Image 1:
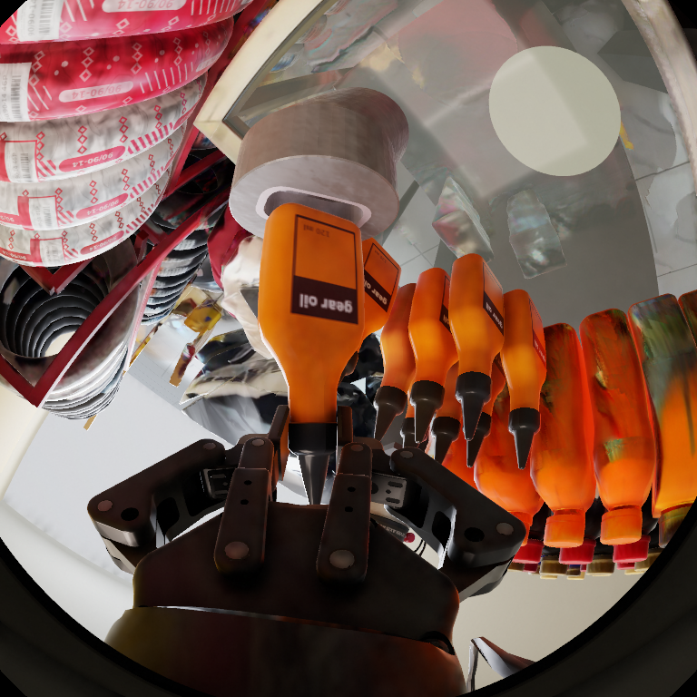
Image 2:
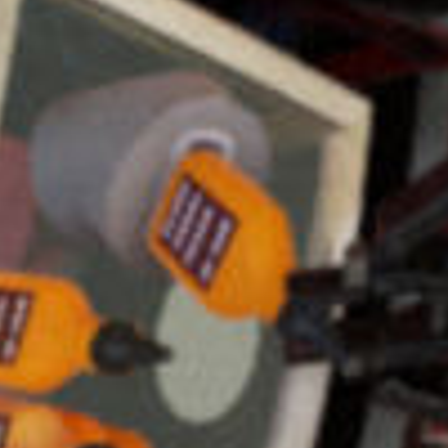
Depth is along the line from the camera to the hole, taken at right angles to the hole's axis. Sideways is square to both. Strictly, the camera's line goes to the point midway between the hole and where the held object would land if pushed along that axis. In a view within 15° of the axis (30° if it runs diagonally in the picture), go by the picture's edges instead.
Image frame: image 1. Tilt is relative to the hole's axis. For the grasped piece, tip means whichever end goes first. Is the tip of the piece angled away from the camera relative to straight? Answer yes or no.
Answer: yes

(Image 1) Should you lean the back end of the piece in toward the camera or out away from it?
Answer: away

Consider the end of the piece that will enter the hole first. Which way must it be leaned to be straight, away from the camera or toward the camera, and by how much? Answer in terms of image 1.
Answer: Toward the camera, 5°

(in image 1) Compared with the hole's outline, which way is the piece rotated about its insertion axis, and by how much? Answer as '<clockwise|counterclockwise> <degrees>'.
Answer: clockwise 7

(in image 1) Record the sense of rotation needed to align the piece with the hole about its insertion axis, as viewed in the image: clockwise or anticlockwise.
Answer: anticlockwise

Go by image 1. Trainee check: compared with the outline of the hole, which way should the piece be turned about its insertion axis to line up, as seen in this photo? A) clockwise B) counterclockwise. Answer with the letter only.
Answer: B

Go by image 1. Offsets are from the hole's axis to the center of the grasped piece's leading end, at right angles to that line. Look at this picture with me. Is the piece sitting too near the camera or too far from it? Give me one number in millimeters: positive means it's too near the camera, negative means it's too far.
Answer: -6.4 mm

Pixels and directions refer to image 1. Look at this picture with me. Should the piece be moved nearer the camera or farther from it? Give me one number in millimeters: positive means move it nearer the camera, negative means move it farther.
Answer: +6.4 mm

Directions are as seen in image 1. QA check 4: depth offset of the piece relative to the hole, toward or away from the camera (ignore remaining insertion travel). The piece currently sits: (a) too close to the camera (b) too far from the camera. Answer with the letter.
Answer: b
